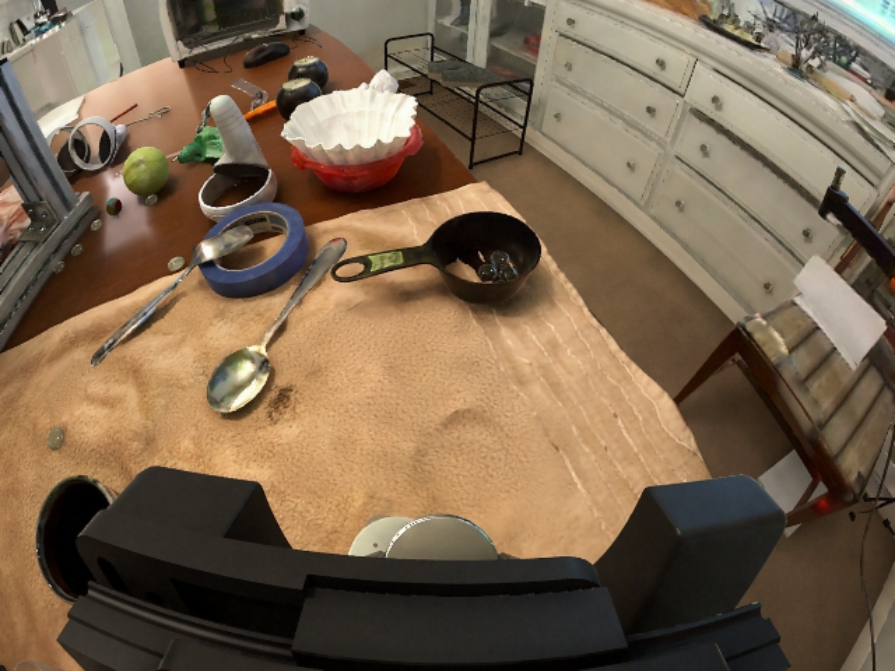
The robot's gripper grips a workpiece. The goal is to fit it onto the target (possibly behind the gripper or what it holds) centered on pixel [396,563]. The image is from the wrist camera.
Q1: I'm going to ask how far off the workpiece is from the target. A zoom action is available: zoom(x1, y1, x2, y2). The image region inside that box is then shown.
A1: zoom(300, 311, 660, 671)
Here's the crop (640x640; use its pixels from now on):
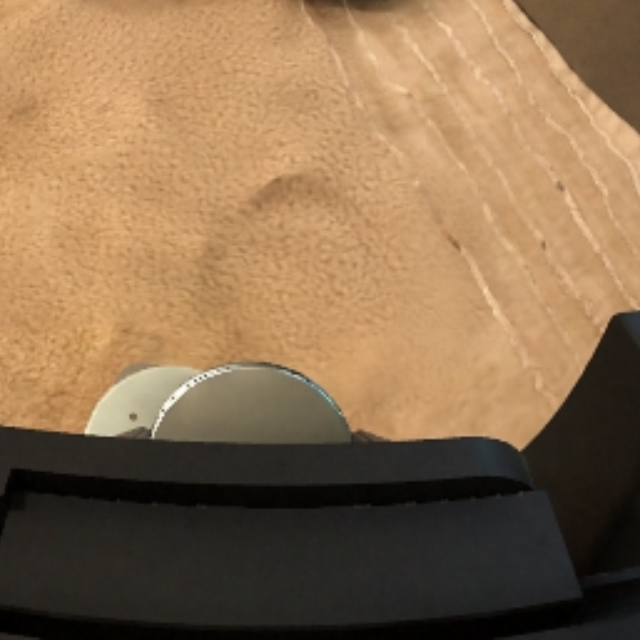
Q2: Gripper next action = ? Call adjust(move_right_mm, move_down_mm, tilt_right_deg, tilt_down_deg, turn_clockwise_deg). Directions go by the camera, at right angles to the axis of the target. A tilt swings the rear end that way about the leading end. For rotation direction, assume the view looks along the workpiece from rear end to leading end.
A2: adjust(-17.1, -2.4, 0, -10, 0)
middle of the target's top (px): (170, 448)
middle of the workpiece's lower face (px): (250, 460)
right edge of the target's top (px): (261, 450)
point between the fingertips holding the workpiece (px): (245, 446)
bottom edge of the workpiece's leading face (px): (249, 557)
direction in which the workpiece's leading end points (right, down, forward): [-0.02, 0.42, 0.91]
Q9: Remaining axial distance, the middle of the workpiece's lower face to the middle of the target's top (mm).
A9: Can't tell exactly from nearly end-on: probably 0 to 13 mm. A look from the side would help.
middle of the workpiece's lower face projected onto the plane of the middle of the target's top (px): (250, 461)
